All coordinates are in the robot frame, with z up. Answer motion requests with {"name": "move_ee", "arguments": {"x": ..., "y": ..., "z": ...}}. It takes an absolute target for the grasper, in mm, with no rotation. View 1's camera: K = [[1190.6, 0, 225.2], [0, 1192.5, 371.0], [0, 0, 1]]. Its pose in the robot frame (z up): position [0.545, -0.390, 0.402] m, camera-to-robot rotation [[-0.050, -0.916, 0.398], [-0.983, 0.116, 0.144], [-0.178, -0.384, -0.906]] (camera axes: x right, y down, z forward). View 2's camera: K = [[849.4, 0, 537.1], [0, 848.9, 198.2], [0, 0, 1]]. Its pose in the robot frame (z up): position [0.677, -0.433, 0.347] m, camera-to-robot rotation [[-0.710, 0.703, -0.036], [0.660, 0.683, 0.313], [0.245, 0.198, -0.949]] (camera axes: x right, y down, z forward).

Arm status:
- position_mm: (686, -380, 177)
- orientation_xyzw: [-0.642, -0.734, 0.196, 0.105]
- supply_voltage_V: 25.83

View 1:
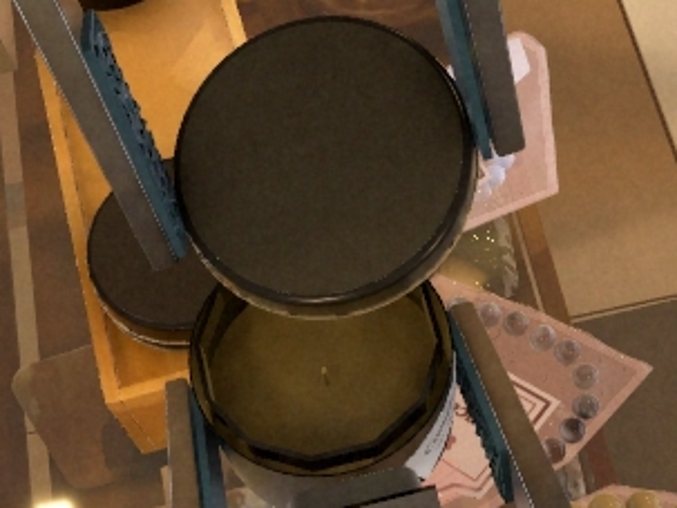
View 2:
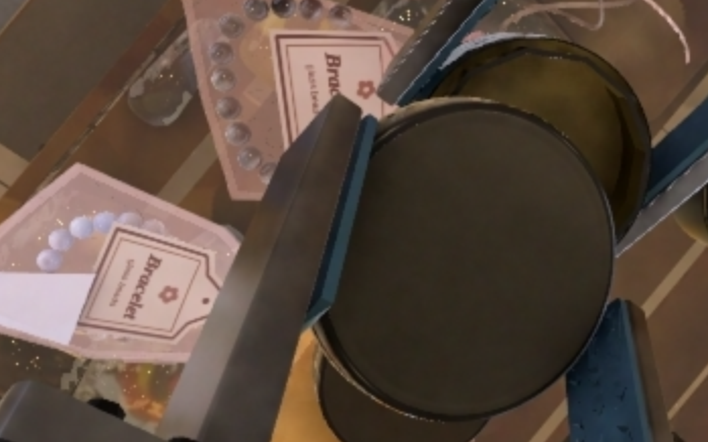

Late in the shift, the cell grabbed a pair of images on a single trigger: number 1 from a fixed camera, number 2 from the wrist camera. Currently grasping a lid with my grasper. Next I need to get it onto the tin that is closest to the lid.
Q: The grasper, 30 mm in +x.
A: {"name": "move_ee", "arguments": {"x": 716, "y": -380, "z": 177}}
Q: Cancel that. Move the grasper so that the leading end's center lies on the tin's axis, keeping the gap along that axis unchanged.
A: {"name": "move_ee", "arguments": {"x": 659, "y": -372, "z": 177}}
